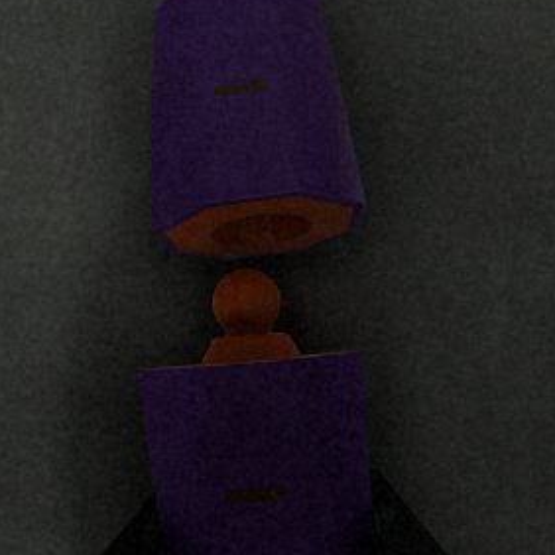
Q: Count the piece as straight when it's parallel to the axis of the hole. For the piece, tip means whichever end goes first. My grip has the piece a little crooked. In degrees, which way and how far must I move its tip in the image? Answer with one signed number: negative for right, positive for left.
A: 2°

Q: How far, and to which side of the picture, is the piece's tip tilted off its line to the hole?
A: 2° to the right

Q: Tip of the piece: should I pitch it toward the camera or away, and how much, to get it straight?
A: Away, 4°

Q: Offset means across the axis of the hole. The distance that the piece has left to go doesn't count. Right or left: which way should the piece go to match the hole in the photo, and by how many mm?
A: Right, 3.6 mm

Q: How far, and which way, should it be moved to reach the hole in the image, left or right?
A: 3.6 mm right

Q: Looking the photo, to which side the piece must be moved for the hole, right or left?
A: Right
